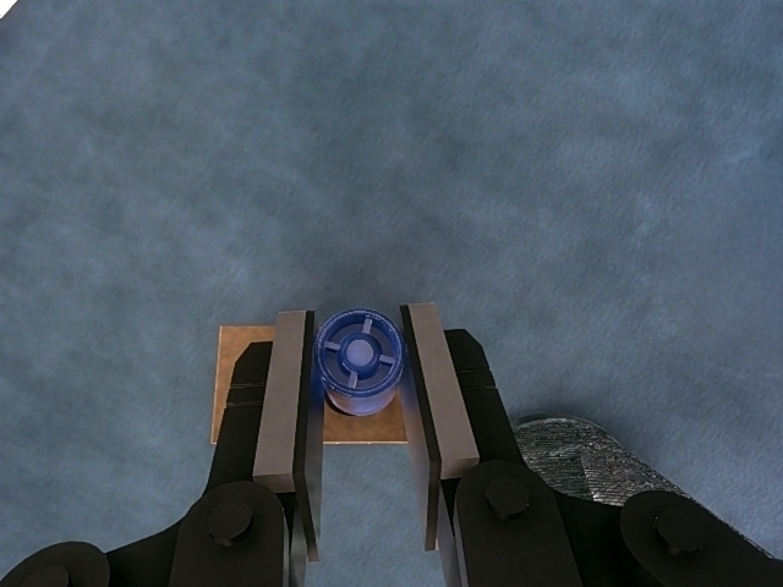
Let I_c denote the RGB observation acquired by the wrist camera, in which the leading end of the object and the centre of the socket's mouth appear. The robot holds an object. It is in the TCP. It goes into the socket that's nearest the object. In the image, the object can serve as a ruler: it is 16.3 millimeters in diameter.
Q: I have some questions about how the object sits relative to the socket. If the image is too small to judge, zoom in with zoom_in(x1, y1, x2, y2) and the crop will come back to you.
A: zoom_in(280, 290, 460, 470)
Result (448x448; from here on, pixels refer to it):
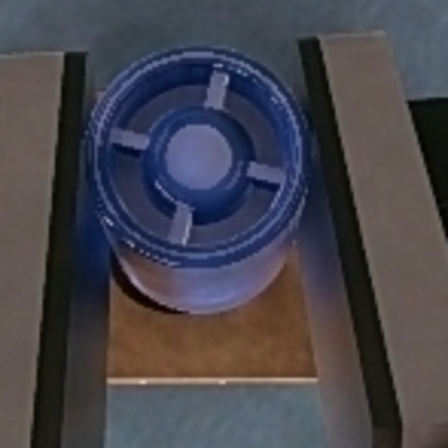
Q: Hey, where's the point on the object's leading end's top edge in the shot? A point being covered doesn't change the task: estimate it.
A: (204, 130)
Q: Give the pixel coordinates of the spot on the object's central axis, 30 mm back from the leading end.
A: (197, 151)
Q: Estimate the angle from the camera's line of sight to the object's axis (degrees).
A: 8.8°
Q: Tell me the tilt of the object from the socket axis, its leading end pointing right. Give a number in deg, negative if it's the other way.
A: 0.7
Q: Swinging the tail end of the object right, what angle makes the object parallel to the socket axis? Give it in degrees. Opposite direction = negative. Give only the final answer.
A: 0.7
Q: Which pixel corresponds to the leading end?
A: (203, 220)
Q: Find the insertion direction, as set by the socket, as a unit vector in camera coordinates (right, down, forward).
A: [-0.05, 0.27, 0.96]
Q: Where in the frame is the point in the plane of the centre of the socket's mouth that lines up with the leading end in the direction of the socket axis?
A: (203, 239)
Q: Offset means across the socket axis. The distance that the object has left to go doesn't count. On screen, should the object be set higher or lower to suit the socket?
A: higher
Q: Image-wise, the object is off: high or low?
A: Low
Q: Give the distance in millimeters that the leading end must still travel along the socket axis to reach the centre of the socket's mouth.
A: Unclear when looking along the axis: probably 10 to 25 mm. A look from the side would help.
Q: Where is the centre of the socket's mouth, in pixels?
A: (181, 225)
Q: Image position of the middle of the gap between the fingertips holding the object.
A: (201, 197)
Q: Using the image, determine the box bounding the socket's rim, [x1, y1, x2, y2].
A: [94, 140, 267, 314]
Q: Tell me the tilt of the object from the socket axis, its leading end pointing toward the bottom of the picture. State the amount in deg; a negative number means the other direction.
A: 2.2
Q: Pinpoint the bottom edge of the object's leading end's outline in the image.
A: (201, 313)
